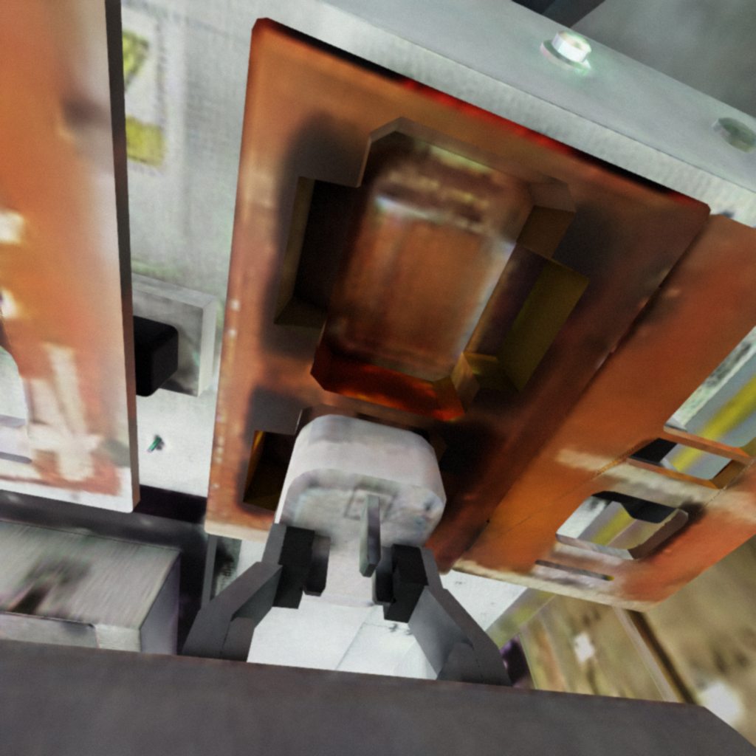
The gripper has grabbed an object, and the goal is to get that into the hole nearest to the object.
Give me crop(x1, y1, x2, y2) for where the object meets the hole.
crop(170, 350, 560, 740)
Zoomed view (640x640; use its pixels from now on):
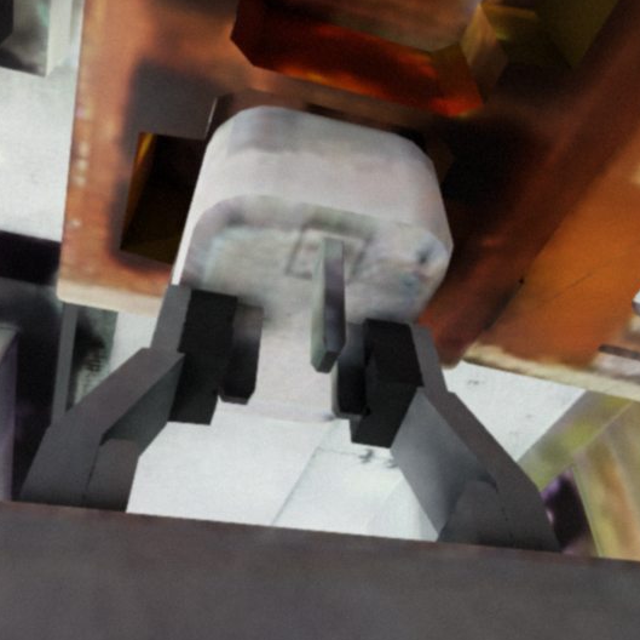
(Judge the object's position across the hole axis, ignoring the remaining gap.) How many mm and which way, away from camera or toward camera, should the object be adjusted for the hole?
3.4 mm away from the camera.
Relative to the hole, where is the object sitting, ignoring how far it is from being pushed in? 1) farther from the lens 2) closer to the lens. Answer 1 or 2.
2
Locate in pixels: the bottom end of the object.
(296, 225)
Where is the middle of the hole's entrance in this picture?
(298, 231)
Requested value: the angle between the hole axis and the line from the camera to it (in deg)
49 deg
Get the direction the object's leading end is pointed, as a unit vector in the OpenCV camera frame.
[-0.02, -0.50, 0.86]
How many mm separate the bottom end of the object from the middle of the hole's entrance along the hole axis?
1.2 mm
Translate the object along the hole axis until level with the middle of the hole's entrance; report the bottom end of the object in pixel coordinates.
(297, 222)
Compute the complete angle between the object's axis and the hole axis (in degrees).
1 deg
